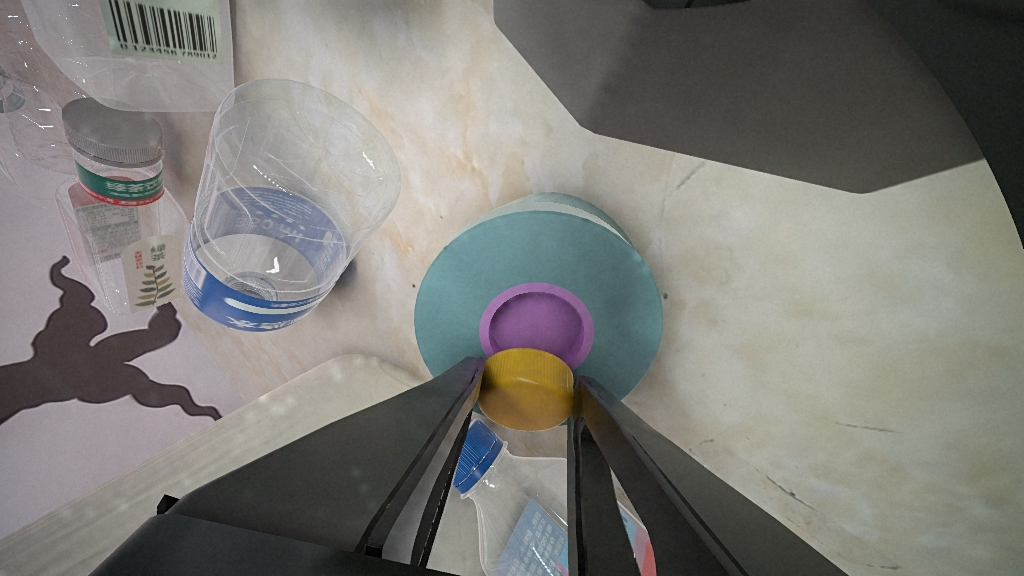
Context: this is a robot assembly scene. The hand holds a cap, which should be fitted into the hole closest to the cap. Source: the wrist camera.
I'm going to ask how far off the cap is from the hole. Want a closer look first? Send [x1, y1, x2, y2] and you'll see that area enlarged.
[430, 170, 690, 430]
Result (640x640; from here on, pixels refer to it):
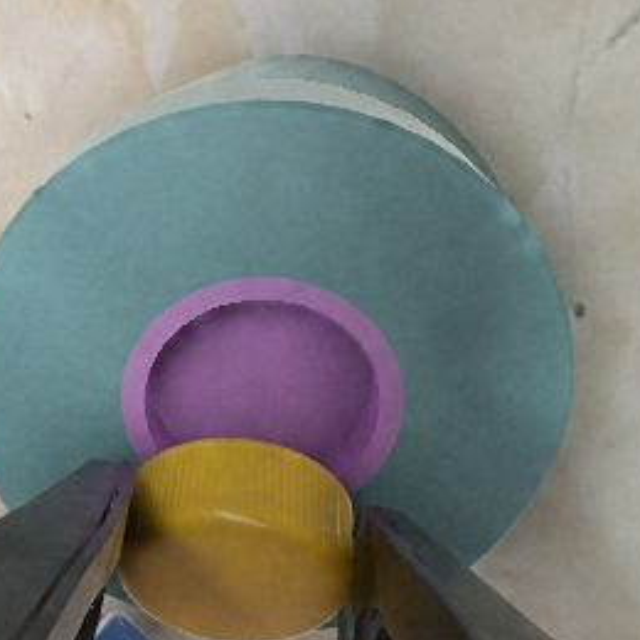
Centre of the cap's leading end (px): (238,511)
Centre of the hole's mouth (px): (261,407)
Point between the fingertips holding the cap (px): (238,534)
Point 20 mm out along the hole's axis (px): (263,502)
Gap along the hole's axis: 5.2 mm
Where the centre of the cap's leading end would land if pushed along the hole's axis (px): (238,487)
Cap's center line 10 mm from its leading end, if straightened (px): (237,564)
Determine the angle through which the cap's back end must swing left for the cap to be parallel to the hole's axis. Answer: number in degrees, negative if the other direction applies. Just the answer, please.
-3.5
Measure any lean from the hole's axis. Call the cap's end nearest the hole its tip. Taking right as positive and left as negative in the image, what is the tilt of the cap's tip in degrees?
3.5°
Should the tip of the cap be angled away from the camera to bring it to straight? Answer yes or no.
yes
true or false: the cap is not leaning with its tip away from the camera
true
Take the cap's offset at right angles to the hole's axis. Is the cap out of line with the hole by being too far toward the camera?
No
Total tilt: 16.6°
